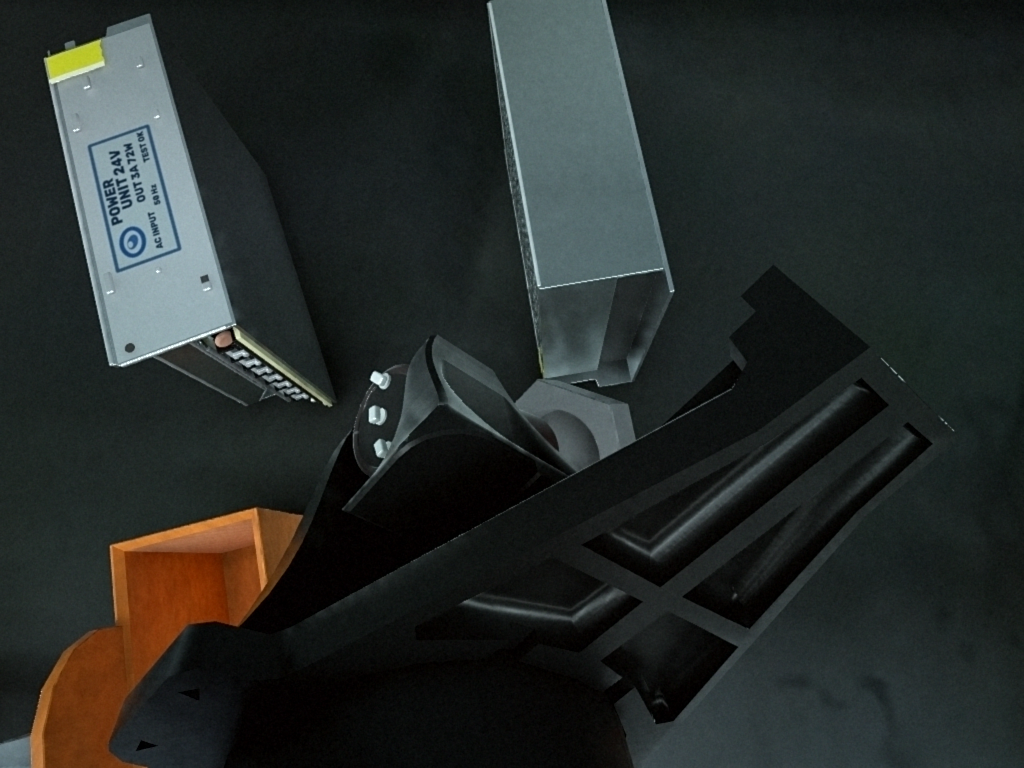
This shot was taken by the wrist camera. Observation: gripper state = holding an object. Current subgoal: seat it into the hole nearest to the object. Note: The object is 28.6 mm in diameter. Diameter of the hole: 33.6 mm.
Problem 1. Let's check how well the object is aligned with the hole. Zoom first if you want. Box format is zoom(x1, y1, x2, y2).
zoom(330, 250, 680, 600)
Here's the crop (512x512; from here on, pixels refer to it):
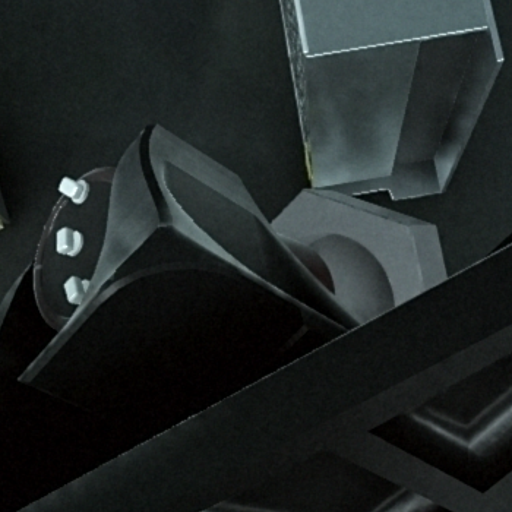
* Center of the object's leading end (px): [282, 311]
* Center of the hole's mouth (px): [325, 306]
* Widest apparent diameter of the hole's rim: 149 px
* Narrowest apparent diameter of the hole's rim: 132 px
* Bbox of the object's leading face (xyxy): [231, 243, 338, 383]
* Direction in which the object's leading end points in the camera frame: [0.67, 0.30, 0.68]
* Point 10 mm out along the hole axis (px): [305, 310]
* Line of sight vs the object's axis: 44°
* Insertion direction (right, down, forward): [0.49, 0.03, 0.87]
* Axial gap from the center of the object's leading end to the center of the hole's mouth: 26.8 mm
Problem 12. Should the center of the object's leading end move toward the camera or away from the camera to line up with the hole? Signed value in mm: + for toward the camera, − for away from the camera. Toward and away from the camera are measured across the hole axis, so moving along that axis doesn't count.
-3.4
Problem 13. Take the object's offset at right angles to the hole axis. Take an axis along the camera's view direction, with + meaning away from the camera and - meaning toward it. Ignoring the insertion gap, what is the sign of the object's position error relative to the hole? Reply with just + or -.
-
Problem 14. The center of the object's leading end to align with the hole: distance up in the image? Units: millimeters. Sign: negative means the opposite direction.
-0.4
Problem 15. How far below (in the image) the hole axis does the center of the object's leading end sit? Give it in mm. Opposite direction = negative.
-0.4
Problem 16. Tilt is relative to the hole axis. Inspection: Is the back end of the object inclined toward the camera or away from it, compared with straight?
The back end is inclined 12° away from the camera.
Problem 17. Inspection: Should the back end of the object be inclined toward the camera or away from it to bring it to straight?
The back end should be inclined 12° toward the camera.
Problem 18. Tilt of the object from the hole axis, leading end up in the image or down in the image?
Down
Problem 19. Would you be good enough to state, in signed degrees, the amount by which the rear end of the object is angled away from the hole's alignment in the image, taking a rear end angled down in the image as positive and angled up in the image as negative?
-18°
